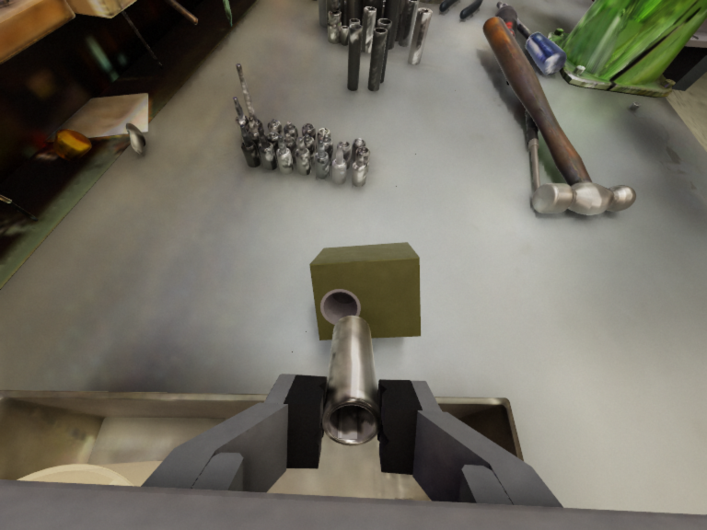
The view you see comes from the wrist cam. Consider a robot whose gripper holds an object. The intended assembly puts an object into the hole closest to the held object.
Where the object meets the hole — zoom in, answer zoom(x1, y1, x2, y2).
zoom(240, 230, 440, 430)
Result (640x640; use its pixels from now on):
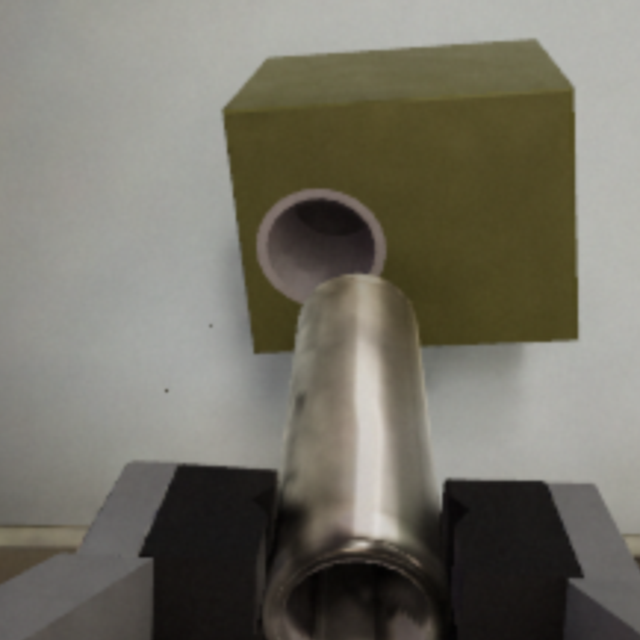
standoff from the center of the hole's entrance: 26 mm
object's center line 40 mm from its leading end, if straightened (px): (329, 527)
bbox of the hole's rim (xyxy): [266, 198, 375, 297]
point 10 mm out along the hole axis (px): (314, 274)
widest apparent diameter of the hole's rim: 110 px
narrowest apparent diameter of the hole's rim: 99 px

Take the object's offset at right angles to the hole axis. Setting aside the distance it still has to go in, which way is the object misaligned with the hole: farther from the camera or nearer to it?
Nearer

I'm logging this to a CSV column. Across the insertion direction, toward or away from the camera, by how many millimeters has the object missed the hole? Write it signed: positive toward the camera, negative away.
2
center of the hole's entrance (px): (320, 249)
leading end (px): (357, 323)
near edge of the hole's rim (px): (330, 198)
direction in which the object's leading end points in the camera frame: [0.00, -0.29, 0.96]

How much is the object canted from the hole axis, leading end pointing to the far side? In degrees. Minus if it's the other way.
-1

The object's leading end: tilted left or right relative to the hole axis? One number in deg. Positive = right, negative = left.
-4
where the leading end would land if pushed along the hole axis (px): (367, 249)
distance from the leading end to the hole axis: 8 mm
